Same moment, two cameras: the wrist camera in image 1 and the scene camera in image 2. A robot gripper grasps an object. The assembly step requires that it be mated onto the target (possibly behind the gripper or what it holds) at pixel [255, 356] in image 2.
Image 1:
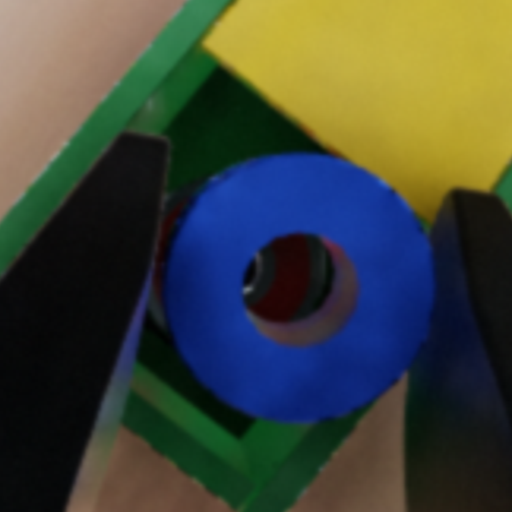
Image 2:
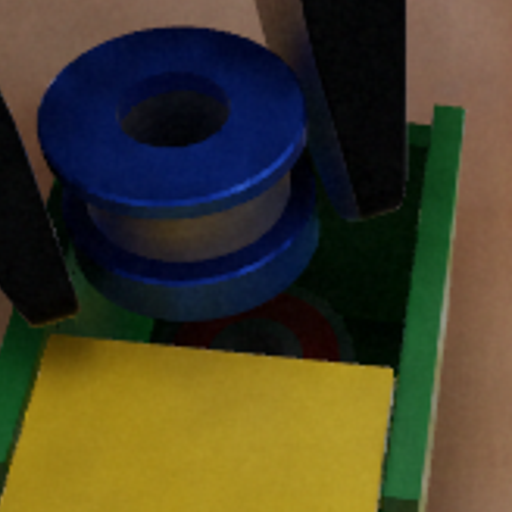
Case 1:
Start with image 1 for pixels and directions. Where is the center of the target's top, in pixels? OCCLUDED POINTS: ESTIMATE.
[230, 265]
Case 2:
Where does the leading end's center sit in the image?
[283, 273]
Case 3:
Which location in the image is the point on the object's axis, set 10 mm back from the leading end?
[295, 285]
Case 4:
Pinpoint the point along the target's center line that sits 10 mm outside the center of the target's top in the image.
[235, 264]
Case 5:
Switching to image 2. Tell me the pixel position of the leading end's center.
[199, 231]
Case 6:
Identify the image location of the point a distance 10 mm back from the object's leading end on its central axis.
[181, 146]
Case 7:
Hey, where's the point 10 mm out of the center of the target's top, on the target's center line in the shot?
[249, 296]
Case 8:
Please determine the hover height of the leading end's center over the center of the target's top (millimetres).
21
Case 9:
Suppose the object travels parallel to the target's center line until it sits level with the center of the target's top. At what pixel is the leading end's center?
[218, 365]
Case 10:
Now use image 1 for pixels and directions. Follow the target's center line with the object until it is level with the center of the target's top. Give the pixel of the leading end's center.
[265, 274]
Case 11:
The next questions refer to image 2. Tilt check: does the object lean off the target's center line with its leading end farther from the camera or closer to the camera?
Closer
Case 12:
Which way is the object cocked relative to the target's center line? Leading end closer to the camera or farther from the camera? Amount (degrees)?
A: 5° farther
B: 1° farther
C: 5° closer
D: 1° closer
C
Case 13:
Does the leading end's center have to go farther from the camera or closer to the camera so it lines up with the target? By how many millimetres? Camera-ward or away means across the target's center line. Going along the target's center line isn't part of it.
1 mm farther
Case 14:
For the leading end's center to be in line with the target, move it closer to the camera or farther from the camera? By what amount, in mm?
1 mm farther
